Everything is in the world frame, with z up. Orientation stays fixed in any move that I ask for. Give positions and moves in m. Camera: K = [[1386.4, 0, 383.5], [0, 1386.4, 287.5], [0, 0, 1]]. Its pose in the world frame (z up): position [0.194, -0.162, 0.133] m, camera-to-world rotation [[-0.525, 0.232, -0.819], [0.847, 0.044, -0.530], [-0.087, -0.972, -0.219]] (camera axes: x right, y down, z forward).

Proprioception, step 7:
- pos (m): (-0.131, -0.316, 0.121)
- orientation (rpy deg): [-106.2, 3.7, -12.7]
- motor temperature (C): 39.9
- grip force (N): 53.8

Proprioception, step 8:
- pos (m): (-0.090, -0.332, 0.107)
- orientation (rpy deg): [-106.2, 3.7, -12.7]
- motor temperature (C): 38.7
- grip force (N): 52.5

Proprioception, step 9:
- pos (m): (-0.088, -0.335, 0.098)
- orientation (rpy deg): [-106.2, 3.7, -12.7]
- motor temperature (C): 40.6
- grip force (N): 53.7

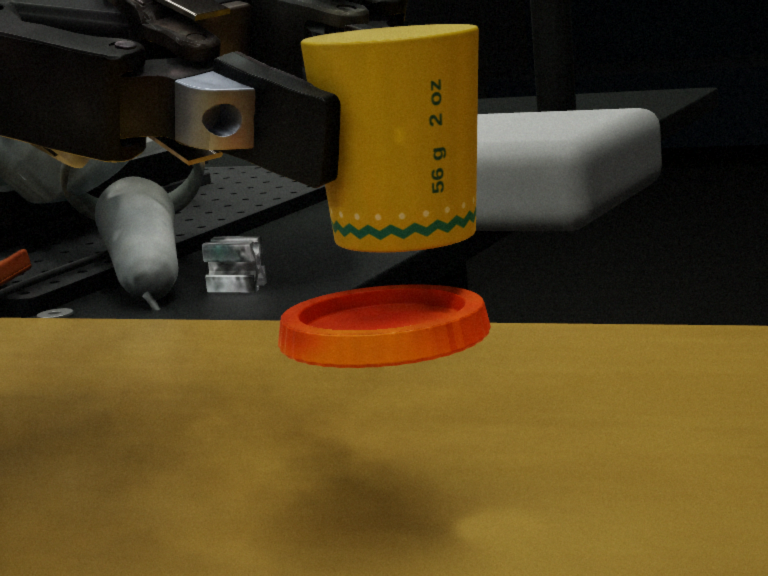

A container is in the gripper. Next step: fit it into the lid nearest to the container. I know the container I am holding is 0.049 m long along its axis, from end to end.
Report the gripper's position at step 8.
(-0.090, -0.332, 0.107)
